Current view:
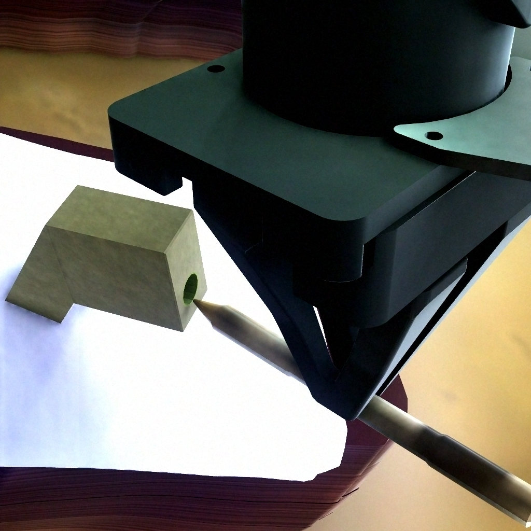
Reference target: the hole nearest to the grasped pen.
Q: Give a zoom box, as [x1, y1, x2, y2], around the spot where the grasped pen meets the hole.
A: [170, 230, 290, 350]
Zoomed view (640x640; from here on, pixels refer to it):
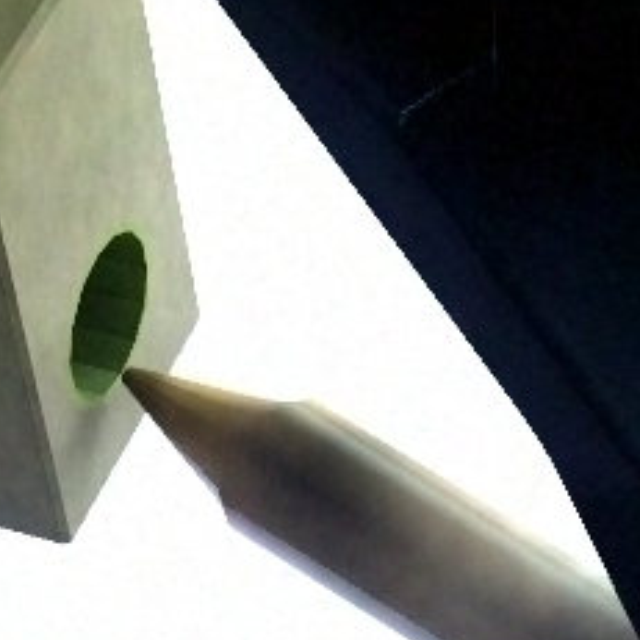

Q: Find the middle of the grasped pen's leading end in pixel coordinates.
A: x=128, y=375

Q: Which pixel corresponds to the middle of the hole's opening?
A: x=109, y=315

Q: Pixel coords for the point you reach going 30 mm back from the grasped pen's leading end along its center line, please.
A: x=480, y=591

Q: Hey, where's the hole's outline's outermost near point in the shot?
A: x=76, y=307

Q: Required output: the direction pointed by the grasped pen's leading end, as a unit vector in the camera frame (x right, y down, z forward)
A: [-0.74, -0.41, 0.53]

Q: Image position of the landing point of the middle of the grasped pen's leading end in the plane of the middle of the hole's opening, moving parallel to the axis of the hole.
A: x=111, y=370

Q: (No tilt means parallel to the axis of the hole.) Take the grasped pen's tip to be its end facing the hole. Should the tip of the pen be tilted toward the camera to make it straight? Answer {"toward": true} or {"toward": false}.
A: {"toward": true}

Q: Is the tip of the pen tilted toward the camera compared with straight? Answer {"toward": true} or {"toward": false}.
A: {"toward": false}

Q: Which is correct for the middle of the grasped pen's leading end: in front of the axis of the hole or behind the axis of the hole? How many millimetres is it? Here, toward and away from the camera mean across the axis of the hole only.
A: behind, 2.6 mm

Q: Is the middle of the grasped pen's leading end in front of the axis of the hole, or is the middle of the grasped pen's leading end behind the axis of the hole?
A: behind

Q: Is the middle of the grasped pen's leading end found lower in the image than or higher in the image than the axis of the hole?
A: lower

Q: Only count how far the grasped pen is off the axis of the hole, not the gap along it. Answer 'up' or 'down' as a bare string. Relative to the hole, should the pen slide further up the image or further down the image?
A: up

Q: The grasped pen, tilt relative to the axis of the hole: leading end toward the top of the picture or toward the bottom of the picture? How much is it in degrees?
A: up, 14°
